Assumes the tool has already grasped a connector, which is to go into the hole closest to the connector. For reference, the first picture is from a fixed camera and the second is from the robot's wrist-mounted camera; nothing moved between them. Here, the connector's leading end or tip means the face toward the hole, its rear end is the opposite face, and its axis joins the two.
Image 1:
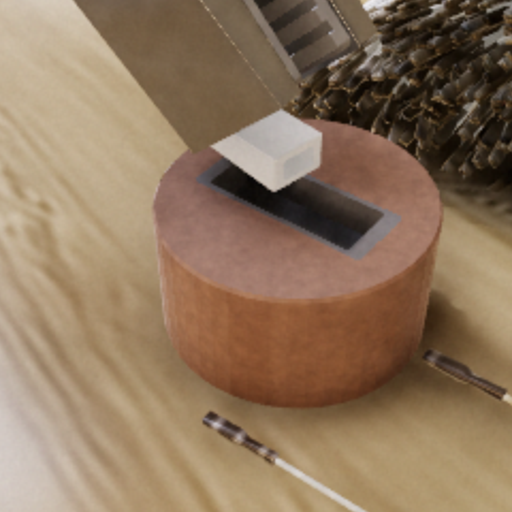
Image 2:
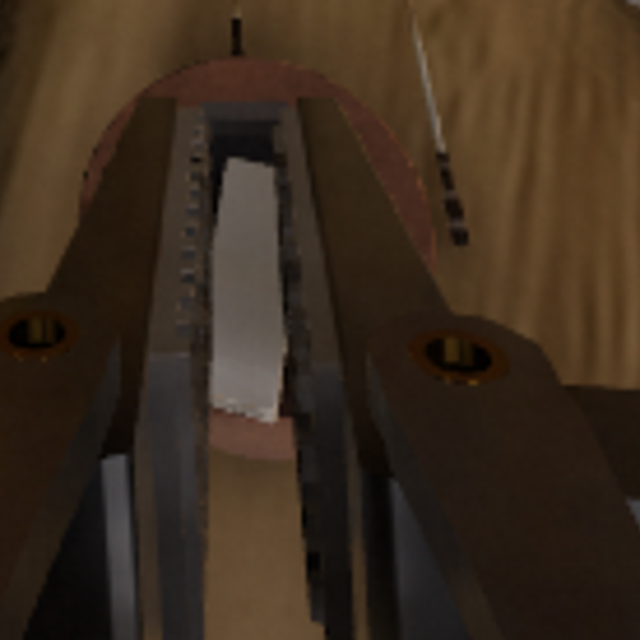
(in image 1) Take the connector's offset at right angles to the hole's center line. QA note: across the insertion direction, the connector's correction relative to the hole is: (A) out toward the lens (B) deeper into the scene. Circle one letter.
A
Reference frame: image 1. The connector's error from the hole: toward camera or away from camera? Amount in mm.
Away from camera, 6.4 mm.
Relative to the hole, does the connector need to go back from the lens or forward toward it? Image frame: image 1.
Forward toward the lens, 6.4 mm.
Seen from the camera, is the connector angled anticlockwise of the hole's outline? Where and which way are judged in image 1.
No
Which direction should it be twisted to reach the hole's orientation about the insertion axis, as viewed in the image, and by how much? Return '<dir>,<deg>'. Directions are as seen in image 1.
counterclockwise,12
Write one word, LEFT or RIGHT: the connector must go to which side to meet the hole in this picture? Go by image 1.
RIGHT
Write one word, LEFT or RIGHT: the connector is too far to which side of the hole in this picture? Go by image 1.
LEFT
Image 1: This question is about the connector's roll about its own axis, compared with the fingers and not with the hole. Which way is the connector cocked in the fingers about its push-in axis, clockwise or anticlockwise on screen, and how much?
clockwise, 12°
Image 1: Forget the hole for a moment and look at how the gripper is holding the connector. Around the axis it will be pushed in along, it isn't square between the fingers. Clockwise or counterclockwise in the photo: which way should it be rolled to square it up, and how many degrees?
counterclockwise, 12 degrees
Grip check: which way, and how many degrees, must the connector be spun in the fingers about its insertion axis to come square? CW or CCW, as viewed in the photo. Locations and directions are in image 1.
CCW 12°
